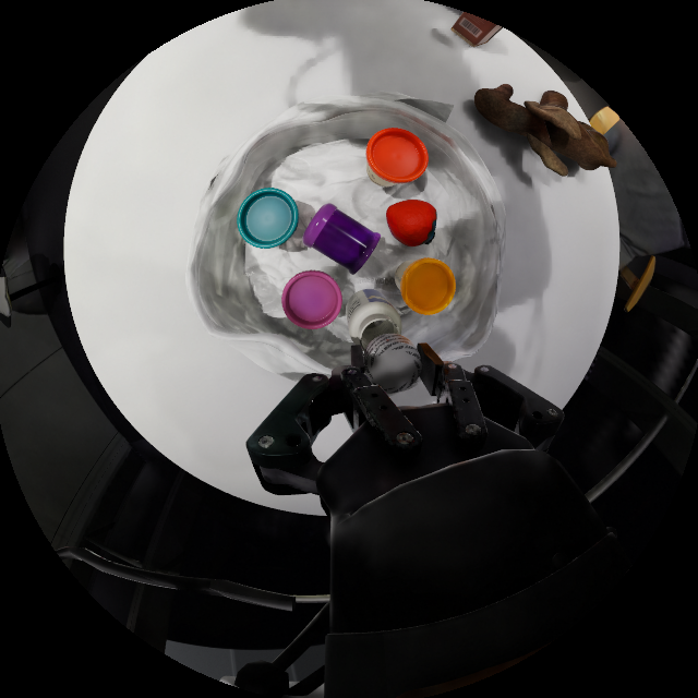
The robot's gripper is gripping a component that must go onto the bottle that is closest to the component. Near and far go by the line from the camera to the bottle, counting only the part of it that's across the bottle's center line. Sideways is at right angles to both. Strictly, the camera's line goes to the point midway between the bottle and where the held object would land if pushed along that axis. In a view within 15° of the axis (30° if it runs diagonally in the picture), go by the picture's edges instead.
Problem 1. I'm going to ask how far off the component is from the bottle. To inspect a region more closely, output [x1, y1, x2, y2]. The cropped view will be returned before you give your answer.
[320, 290, 440, 410]
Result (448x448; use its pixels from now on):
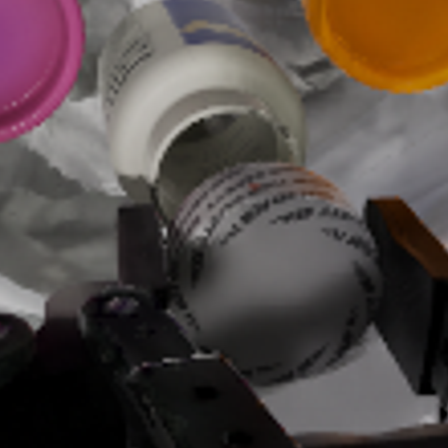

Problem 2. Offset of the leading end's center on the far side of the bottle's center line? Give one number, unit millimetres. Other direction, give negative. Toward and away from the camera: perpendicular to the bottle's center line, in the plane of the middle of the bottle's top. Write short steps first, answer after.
Leading end at (259, 249), bottle at (228, 181)
Gap along the axis ≈ 19.3 mm
Pushed straight on, it lands at (240, 207)
Its miss has a component of 28.6 px away from the camera
Scale that way ≈ 4.29 px/mm
Offset = 28.6 / 4.29 = 6.7 mm
=> +6.7

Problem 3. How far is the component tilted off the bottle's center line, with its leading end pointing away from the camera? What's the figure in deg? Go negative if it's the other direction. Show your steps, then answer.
If it were straight, the component would be seen about 30° from end-on
It's seen about 31° from end-on
Its back end leans 31 - 30 = 1° away from the camera, so its leading end points towards the camera
=> -1

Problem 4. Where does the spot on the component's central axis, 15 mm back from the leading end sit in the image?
(274, 290)

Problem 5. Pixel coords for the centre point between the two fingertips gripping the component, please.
(259, 244)

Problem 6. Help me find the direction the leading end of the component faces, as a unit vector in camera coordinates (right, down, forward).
[-0.03, -0.45, 0.89]

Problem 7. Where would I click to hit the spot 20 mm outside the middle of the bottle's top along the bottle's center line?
(247, 223)
